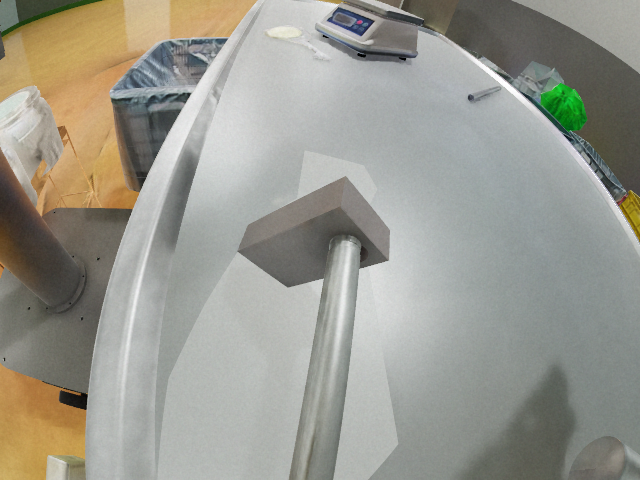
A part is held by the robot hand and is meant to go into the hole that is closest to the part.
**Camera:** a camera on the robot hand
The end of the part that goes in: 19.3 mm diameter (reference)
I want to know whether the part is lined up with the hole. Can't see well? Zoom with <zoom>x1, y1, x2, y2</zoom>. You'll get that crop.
<zoom>260, 180, 420, 340</zoom>
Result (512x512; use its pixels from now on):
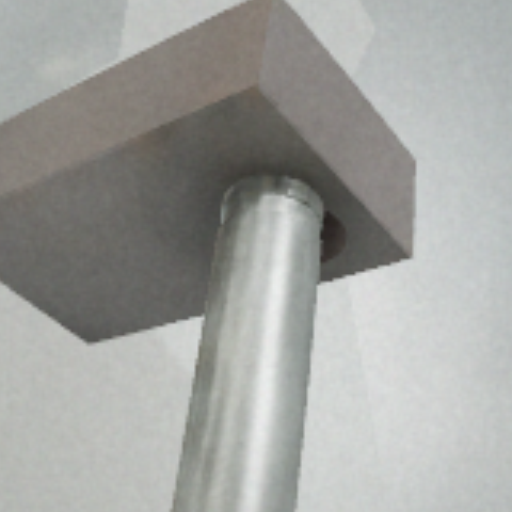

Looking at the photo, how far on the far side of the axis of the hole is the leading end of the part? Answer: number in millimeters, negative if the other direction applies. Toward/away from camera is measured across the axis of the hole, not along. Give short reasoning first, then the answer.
Leading end at [273, 203], hole at [292, 234]
Gap along the axis ≈ 0.3 mm
Pushed straight in, it lands at [274, 202]
Its miss has a component of 30.0 px towards the camera
Scale that way ≈ 3.08 px/mm
Offset = 30.0 / 3.08 = 9.7 mm
=> -9.7

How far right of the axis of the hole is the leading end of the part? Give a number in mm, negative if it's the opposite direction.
-4.5
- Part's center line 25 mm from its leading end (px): [260, 316]
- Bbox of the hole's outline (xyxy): [238, 201, 347, 265]
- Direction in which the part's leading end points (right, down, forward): [0.15, -0.78, 0.61]
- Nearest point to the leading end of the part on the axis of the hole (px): [292, 236]
